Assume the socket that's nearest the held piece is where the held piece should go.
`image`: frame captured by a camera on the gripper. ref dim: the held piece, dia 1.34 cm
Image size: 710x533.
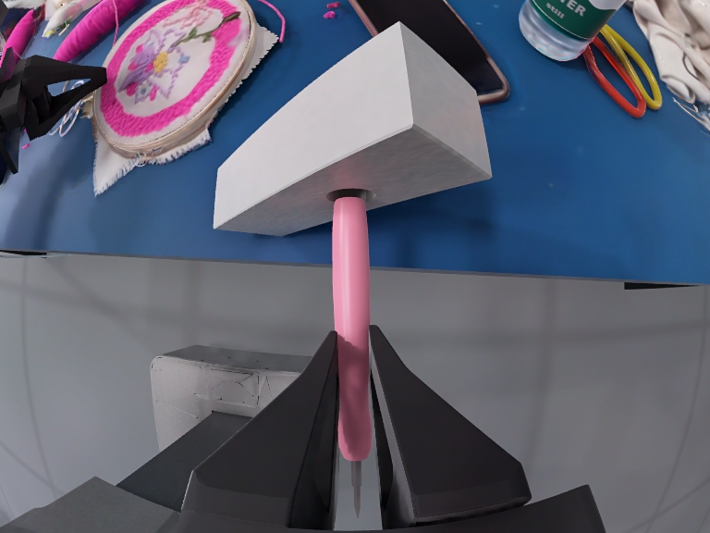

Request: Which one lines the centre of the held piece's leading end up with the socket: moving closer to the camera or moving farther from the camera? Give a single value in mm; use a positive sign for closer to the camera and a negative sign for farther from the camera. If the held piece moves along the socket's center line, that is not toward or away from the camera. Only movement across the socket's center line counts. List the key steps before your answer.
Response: Leading end at (349,201), socket at (350,196)
Gap along the axis ≈ 0.4 mm
Pushed straight in, it lands at (349,200)
Its miss has a component of 3.6 px farther from the camera
Scale that way ≈ 0.81 px/mm
Offset = 3.6 / 0.81 = 4.4 mm
Answer: 4.4
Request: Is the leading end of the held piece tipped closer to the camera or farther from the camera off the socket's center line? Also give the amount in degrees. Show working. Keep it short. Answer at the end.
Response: If it were straight, the held piece would be seen about 73° from end-on
It's seen about 74° from end-on
Its rear end leans 74 - 73 = 1° farther from the camera, so its leading end points closer to the camera
Answer: Closer, 1 degree
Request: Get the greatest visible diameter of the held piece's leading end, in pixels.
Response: 31 px
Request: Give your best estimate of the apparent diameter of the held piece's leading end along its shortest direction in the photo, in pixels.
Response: 9 px
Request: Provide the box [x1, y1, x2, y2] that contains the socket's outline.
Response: [325, 188, 375, 203]
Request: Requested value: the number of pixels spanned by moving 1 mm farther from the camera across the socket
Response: 0.8
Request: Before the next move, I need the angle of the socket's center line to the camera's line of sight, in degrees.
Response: 72 degrees
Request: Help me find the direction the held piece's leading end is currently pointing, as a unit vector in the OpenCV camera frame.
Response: [-0.02, -1.00, 0.07]
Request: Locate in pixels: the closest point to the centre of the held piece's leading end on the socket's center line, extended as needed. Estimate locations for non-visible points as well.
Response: (350,197)
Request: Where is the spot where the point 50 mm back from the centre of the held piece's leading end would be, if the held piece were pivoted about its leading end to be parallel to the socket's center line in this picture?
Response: (352,336)
